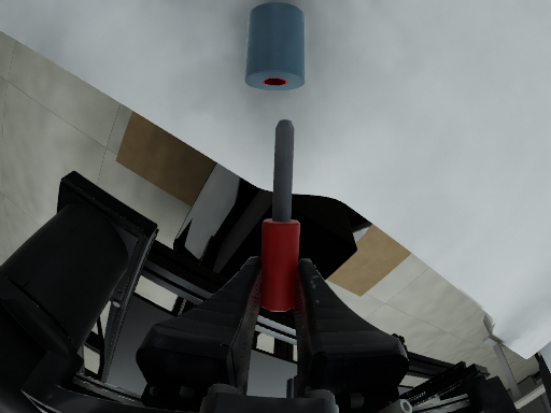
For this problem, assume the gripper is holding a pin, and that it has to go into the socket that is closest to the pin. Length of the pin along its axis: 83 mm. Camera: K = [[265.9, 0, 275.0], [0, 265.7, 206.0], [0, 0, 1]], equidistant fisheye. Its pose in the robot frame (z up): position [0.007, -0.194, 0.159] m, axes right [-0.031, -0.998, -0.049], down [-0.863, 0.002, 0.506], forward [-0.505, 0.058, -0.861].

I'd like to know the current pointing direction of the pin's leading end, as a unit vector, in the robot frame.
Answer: [0.90, -0.05, -0.43]
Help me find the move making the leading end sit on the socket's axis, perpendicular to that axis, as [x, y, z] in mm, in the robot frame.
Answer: [2.6, 4.5, 5.7]
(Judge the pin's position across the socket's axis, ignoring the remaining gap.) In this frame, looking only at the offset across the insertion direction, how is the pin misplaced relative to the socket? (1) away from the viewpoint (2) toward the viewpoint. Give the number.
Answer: 1
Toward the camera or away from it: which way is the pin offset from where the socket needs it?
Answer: Away
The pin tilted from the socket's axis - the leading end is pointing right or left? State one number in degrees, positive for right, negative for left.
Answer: +1
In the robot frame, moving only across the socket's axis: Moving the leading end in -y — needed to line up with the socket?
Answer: No
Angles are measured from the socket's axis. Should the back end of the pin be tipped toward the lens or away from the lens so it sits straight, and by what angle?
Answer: Away from the lens, 3°
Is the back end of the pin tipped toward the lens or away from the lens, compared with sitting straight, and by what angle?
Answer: Toward the lens, 3°
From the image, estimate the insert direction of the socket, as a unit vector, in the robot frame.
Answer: [0.92, -0.04, -0.39]
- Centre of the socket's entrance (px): x=274, y=82
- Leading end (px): x=285, y=120
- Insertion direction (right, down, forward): [0.03, -0.99, -0.13]
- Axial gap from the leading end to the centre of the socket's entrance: 15.6 mm
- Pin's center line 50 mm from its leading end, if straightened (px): x=282, y=234
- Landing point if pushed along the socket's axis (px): x=286, y=86
